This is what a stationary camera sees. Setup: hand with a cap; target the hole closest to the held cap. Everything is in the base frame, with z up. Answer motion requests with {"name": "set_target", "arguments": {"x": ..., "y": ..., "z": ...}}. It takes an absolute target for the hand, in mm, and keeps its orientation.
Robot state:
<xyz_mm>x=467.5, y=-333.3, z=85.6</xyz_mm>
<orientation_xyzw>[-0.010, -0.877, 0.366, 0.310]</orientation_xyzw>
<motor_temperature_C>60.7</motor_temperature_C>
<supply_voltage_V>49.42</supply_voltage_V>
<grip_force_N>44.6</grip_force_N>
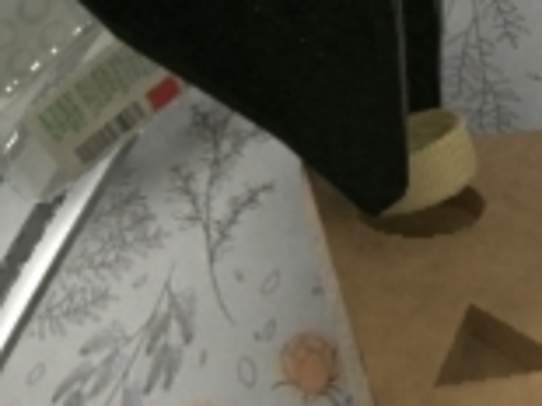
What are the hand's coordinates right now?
x=467.5, y=-333.3, z=85.6
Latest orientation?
[-0.010, -0.877, 0.366, 0.310]
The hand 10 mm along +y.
{"name": "set_target", "arguments": {"x": 467.5, "y": -323.3, "z": 85.6}}
